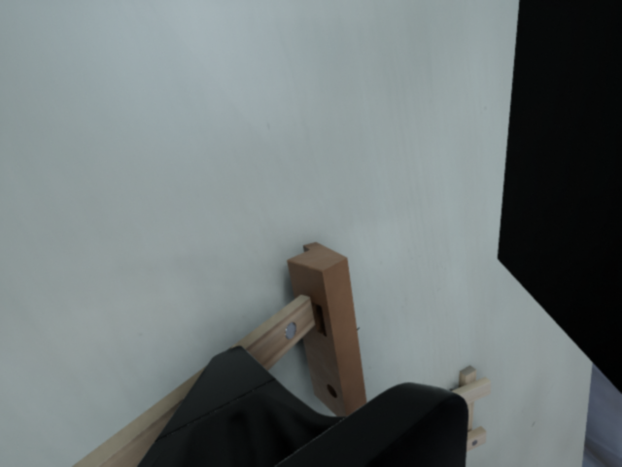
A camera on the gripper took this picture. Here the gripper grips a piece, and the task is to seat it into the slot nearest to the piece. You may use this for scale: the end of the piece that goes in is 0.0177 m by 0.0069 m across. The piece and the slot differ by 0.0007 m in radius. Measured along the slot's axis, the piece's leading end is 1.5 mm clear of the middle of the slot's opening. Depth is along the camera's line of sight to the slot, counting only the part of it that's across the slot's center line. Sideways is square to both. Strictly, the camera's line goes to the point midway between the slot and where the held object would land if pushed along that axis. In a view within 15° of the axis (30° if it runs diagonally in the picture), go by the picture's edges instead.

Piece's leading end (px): (308, 309)
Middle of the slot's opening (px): (318, 319)
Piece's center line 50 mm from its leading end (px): (230, 377)
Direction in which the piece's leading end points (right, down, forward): [0.61, -0.28, 0.74]
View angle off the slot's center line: 60.7°
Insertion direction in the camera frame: [0.74, -0.28, 0.61]
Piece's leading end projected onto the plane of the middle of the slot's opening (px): (310, 308)

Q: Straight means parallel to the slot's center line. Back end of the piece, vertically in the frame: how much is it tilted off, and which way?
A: 6.6°, down

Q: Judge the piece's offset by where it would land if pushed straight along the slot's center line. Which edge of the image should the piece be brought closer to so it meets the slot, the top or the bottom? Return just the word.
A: bottom

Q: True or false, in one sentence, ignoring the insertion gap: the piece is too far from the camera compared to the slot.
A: True, it is too far from the camera.

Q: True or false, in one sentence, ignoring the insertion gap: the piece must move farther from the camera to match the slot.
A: False, it must not move farther from the camera.

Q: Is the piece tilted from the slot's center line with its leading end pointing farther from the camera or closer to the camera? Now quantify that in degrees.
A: Farther, 8.7°

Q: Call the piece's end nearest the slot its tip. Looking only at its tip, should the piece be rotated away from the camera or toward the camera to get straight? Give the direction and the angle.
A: Toward the camera, 8.7°
